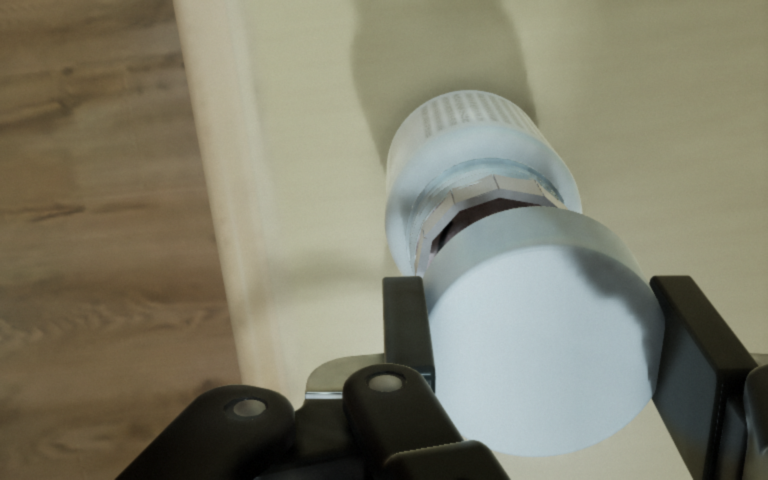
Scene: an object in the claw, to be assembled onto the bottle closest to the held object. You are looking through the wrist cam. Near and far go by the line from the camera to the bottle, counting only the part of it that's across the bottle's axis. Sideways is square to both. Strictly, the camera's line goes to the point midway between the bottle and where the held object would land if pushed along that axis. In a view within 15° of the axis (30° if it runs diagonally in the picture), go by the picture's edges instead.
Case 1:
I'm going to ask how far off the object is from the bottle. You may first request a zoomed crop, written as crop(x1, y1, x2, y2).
crop(340, 90, 730, 480)
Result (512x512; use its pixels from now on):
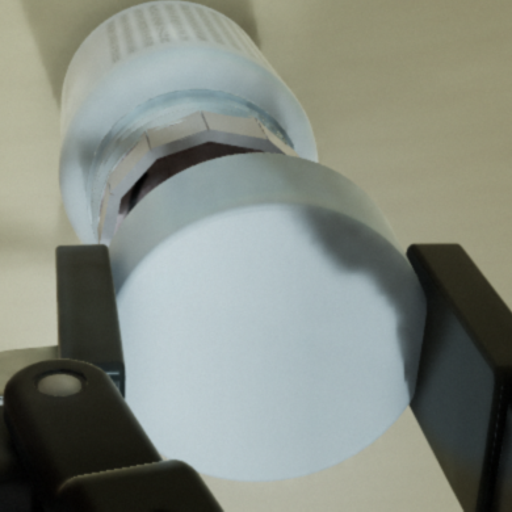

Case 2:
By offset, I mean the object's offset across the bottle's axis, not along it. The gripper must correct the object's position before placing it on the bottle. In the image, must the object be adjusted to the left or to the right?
To the left

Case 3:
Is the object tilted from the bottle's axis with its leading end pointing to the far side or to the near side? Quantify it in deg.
Near side, 6°

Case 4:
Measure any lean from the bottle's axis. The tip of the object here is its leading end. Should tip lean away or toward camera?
away

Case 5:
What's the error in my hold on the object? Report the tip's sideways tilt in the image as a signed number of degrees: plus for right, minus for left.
2°

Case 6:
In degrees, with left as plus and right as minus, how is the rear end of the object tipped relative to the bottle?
+2°

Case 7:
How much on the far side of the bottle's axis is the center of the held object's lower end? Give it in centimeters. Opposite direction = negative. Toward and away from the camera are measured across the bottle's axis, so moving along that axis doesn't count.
-0.1
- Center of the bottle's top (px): [214, 239]
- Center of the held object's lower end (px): [249, 290]
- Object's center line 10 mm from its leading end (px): [259, 326]
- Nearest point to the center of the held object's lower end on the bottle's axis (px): [235, 299]
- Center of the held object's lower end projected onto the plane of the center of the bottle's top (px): [227, 231]
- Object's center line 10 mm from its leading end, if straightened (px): [260, 319]
